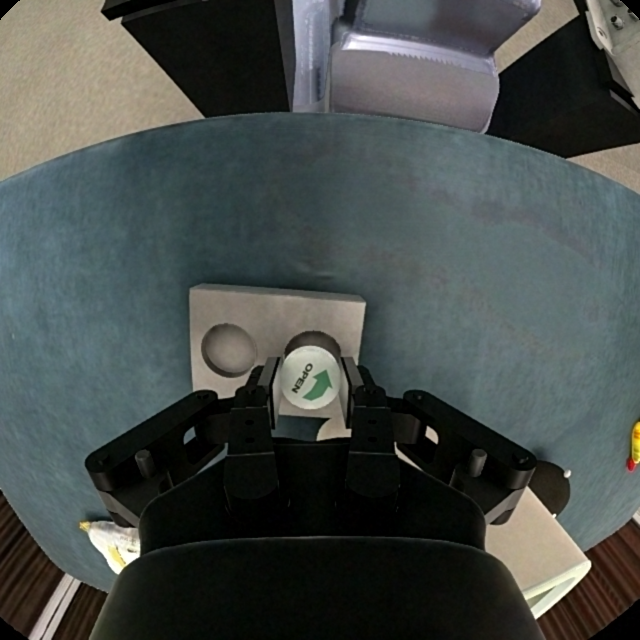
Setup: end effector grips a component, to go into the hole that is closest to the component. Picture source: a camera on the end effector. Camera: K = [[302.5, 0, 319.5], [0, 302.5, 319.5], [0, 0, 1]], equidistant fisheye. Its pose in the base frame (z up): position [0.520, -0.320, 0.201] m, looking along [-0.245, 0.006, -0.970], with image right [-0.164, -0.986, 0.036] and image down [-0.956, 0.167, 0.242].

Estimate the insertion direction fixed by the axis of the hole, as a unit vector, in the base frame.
[0.00, 0.00, -1.00]

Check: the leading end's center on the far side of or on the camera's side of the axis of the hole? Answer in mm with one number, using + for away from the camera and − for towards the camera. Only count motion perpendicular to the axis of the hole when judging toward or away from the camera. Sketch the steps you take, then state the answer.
Leading end at (310, 374), hole at (312, 358)
Gap along the axis ≈ 17.1 mm
Pushed straight in, it lands at (310, 362)
Its miss has a component of 4.1 px away from the camera
Scale that way ≈ 1.54 px/mm
Offset = 4.1 / 1.54 = 2.7 mm
Answer: +2.7

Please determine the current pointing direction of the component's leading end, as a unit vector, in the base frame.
[-0.21, 0.04, -0.98]

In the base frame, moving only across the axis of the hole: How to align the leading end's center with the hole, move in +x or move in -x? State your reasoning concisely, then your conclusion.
Move right ≈ 1.7 mm, along [-0.15, -0.99, 0.00]
Move away from the camera ≈ -2.6 mm, along [-0.99, 0.15, 0.00]
x: 1.7 × -0.15 + -2.6 × -0.99 = 2.3 mm
Answer: +x

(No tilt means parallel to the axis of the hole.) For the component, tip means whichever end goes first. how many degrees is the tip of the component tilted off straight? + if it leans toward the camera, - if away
-13°

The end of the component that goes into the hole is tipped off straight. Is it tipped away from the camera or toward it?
away

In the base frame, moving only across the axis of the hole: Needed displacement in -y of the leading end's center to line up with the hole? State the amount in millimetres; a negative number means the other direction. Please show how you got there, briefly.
Move right ≈ 1.7 mm, along [-0.15, -0.99, 0.00]
Move away from the camera ≈ -2.6 mm, along [-0.99, 0.15, 0.00]
y: 1.7 × -0.99 + -2.6 × 0.15 = -2.1 mm
Answer: +2.1
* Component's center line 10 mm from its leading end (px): (310, 378)
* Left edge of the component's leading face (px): (281, 375)
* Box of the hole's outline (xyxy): [283, 330, 342, 385]
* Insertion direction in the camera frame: [-0.04, -0.24, 0.97]
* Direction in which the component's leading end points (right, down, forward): [-0.04, -0.03, 1.00]
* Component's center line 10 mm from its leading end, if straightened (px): (310, 382)
